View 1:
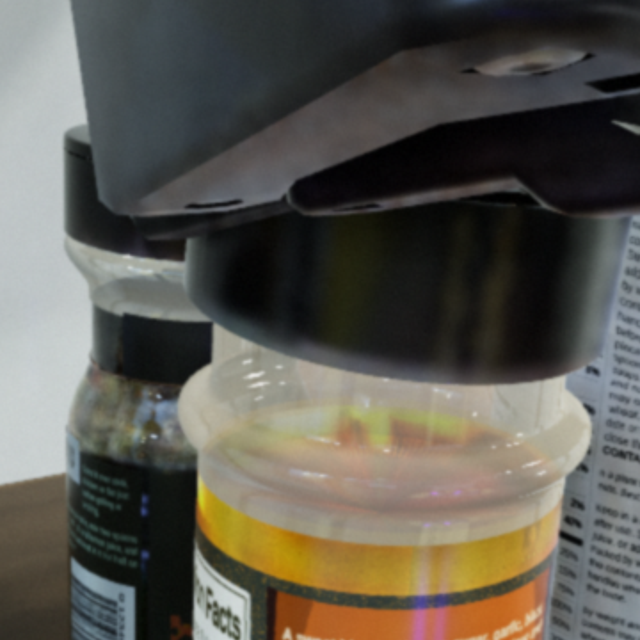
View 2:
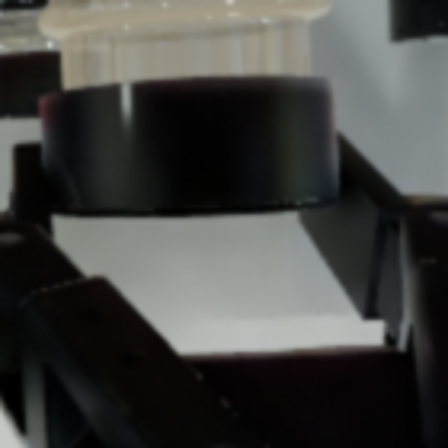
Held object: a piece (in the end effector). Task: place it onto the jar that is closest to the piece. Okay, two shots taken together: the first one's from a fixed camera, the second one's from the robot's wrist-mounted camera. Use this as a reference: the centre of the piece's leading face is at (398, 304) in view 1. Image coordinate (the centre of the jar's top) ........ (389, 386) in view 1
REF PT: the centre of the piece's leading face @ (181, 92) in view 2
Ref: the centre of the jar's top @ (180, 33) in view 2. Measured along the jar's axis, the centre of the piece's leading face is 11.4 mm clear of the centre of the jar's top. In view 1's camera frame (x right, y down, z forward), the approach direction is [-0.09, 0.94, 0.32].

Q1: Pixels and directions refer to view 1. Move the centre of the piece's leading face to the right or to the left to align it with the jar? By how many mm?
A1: 0 mm
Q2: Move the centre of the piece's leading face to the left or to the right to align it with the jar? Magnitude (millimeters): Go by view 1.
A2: 0 mm
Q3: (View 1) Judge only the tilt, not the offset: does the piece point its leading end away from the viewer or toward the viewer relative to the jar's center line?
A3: Away
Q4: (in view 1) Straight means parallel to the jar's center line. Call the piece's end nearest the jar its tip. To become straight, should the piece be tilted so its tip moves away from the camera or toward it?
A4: It should be tilted so its tip moves toward the camera.
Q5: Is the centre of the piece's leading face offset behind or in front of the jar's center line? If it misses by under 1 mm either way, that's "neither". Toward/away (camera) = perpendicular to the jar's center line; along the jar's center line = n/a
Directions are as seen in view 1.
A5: neither
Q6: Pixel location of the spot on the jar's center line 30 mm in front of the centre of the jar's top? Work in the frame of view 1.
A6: (405, 160)
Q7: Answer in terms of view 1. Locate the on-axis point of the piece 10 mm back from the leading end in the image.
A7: (409, 230)
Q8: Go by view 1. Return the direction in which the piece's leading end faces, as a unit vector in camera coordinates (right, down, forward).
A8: [-0.16, 0.92, 0.36]
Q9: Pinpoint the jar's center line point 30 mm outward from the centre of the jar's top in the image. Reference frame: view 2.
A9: (188, 187)
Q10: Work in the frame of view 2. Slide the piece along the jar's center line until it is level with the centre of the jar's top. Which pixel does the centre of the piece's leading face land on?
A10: (178, 33)
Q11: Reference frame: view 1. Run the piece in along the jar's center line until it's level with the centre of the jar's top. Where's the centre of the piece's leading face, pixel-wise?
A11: (392, 386)
